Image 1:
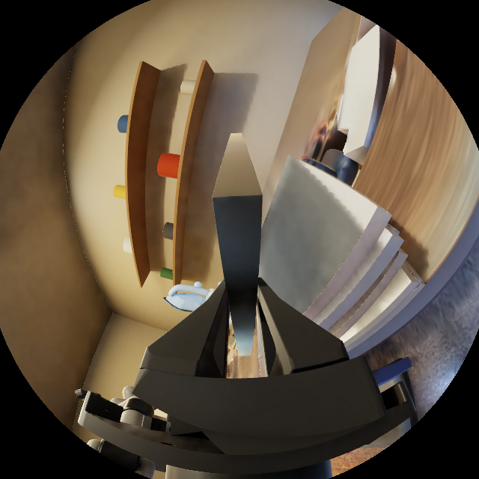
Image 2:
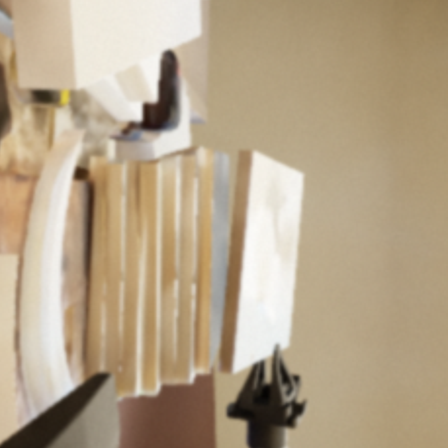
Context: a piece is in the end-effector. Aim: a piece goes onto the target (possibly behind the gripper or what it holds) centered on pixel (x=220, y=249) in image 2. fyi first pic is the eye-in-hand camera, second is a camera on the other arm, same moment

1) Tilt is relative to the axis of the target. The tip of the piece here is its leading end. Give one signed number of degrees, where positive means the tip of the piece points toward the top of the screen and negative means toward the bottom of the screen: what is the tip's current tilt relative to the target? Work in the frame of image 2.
4

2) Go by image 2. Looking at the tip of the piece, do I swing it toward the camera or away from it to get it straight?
Toward

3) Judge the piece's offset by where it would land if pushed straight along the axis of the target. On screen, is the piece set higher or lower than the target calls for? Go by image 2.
lower

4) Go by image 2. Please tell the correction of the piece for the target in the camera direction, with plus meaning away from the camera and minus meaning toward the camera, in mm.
-8.6 mm

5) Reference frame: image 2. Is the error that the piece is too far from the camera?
Yes

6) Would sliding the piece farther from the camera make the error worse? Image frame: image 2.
Yes

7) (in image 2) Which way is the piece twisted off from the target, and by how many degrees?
Clockwise, 6°

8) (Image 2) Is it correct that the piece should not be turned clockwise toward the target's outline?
Yes
